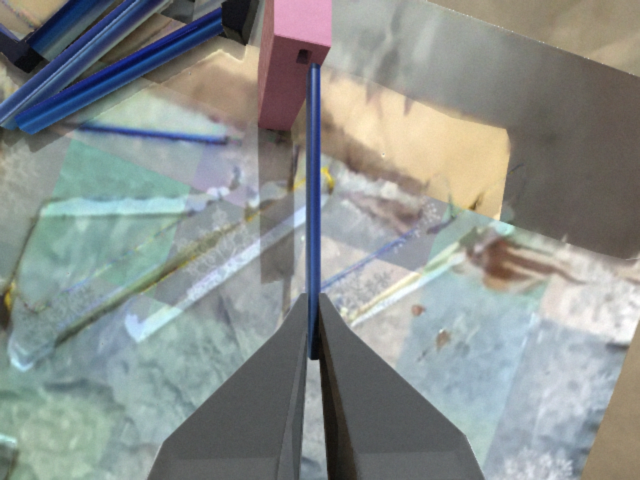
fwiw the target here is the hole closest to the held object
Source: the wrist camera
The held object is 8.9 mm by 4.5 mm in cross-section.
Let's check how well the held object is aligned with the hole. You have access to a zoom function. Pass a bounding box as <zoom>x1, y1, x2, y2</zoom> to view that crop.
<zoom>230, 30, 370, 170</zoom>
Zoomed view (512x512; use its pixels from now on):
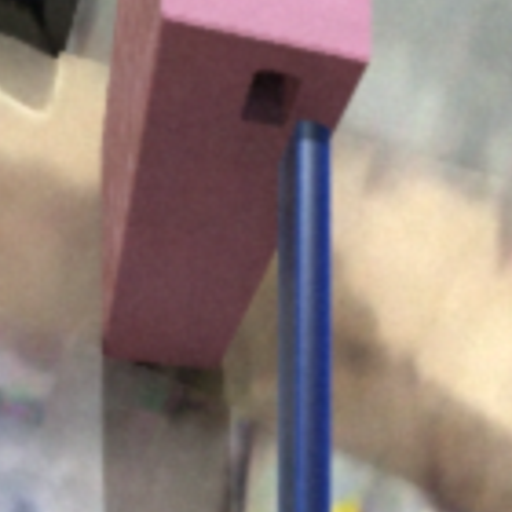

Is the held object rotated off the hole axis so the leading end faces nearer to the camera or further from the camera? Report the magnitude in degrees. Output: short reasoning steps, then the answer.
If it were straight, the held object would be seen about 59° from end-on
It's seen about 53° from end-on
Its tail end leans 59 - 53 = 6° nearer to the camera, so its leading end points further from the camera
=> further, 6 degrees

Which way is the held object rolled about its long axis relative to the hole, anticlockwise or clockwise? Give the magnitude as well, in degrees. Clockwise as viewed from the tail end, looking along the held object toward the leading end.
clockwise, 3 degrees

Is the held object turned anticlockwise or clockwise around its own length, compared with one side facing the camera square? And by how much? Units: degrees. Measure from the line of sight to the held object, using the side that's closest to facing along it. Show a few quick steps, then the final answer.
Across its leading end, its midline runs from (287, 141) to (321, 149)
Square to the camera, that would run from (286, 145) to (322, 145)
So it's rolled about 18° clockwise
=> clockwise, 18 degrees

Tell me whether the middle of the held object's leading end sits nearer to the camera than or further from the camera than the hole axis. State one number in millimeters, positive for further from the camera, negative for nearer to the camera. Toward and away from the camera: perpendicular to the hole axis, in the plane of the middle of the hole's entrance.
1.7
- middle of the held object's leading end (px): (304, 145)
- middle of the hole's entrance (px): (270, 99)
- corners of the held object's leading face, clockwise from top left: (298, 116), (333, 125), (310, 172), (277, 164)
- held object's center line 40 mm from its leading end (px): (304, 454)
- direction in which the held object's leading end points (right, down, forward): [0.00, -1.00, 0.08]
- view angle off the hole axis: 57 degrees
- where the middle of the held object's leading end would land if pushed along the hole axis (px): (304, 109)
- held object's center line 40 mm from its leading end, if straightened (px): (304, 465)
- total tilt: 6 degrees
